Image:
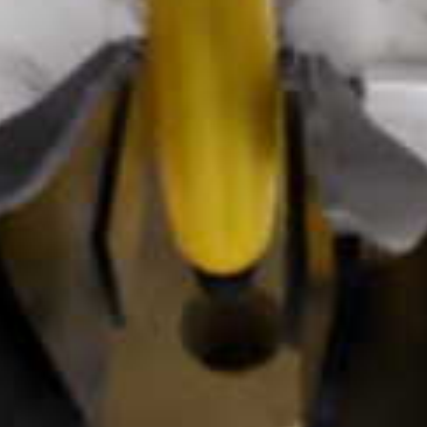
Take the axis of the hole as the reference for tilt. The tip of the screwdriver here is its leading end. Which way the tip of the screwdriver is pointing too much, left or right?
It points too much to the left.
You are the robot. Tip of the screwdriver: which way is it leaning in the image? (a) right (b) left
b
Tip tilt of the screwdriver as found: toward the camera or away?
As found, the tip is tilted 6° toward the camera.
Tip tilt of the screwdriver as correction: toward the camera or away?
As correction, the tip should be tilted 6° away from the camera.
